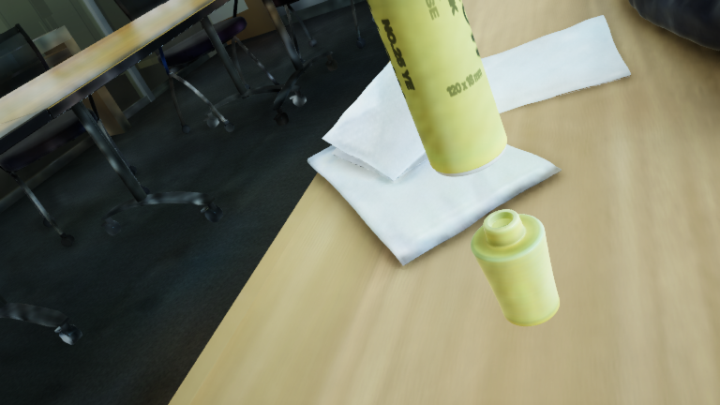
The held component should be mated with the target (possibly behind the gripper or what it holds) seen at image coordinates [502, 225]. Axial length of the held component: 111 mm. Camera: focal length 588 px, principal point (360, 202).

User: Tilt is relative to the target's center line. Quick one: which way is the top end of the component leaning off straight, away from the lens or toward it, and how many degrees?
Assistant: Toward the lens, 2°
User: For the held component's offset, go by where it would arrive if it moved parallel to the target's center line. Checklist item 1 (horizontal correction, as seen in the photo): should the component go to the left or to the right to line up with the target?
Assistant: Right
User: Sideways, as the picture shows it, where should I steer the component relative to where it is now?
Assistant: Further right
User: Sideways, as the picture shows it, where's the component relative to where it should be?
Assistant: Too far left
